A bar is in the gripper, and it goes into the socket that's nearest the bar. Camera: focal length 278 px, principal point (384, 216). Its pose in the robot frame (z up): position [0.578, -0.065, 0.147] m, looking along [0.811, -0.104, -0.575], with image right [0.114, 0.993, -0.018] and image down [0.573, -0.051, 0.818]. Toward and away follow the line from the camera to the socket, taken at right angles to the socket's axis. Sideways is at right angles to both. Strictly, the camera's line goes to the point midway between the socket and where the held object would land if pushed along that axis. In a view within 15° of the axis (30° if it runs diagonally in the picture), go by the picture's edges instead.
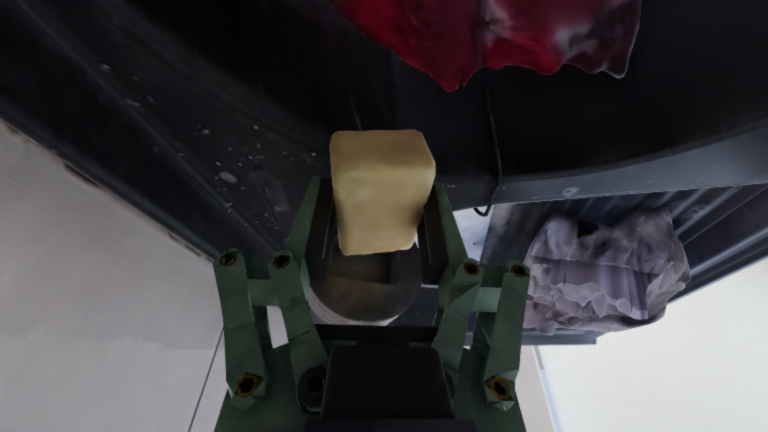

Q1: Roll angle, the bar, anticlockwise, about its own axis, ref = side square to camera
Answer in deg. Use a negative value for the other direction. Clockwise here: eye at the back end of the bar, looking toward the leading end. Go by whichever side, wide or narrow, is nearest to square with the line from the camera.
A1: 13.9
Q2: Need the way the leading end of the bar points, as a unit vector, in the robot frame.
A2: [0.98, -0.20, 0.05]
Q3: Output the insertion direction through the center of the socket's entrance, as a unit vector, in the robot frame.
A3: [0.92, -0.40, 0.00]
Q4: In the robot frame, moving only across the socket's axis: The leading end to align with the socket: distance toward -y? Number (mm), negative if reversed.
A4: 0.5
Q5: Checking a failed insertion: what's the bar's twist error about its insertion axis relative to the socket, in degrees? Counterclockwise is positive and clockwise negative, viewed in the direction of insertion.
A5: 10.7°
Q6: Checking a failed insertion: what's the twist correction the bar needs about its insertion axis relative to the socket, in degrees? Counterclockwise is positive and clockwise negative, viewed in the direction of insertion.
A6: -10.7°
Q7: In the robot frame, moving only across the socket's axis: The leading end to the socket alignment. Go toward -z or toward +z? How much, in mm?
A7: +z, 9.4 mm
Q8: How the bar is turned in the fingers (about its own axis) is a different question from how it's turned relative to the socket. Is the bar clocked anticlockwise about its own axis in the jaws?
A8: yes
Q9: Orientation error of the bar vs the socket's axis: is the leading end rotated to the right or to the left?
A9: right
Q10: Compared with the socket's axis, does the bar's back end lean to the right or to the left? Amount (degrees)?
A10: left, 12.0 deg
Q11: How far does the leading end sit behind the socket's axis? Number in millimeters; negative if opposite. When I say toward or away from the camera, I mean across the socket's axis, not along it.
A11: 8.8
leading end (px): (374, 235)
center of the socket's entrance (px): (367, 258)
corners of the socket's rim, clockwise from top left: (335, 232), (399, 243), (400, 285), (329, 276)
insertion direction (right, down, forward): [-0.29, 0.55, 0.79]
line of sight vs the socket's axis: 28.9 deg
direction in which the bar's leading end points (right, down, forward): [-0.09, 0.61, 0.79]
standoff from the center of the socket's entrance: 15.3 mm
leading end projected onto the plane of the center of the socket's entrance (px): (368, 246)
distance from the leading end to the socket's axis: 9.4 mm
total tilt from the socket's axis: 12.1 deg
